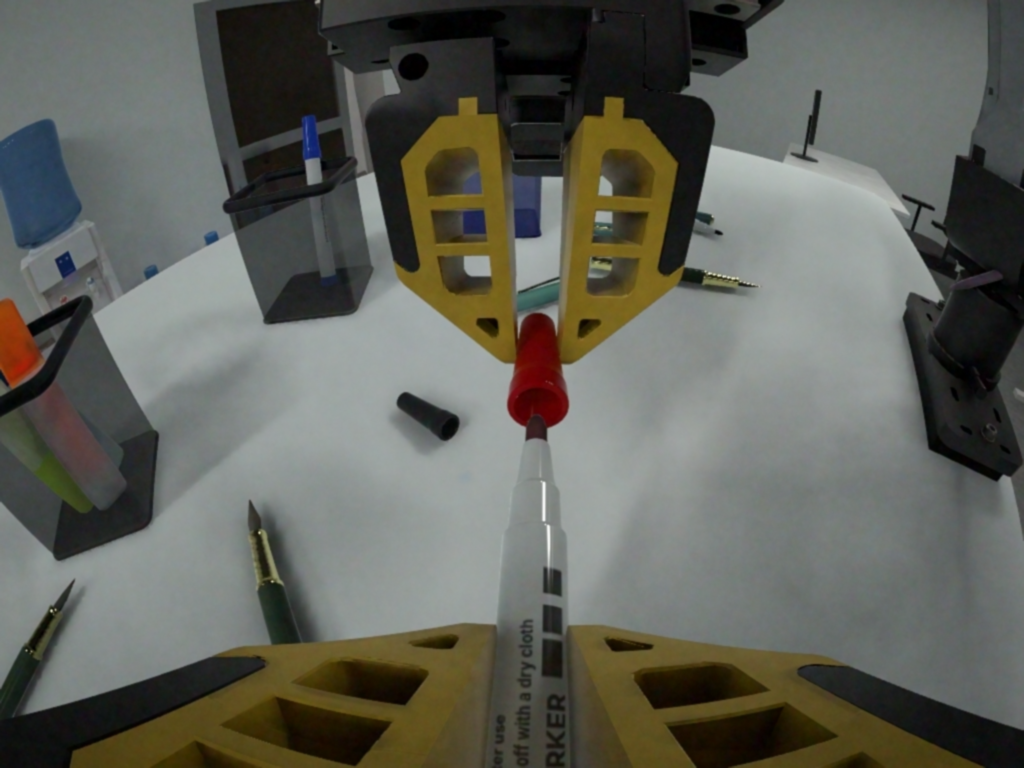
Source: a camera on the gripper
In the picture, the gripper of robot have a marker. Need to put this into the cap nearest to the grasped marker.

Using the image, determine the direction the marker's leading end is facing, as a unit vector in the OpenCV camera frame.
[0.05, -0.69, 0.72]
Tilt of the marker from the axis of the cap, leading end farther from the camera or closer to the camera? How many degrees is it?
6° closer
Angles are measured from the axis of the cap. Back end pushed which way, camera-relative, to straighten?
Toward the camera.
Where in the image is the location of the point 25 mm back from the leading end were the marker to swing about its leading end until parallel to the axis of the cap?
[535, 509]
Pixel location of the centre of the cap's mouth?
[538, 407]
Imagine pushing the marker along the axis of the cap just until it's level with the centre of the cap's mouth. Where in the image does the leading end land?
[536, 405]
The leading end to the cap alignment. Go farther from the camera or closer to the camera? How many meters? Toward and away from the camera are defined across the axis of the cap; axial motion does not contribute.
0.0005 m farther
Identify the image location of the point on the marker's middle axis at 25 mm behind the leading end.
[535, 517]
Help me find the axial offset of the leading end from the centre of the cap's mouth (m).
0.0034
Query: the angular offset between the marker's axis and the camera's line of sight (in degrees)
47
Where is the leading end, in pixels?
[536, 415]
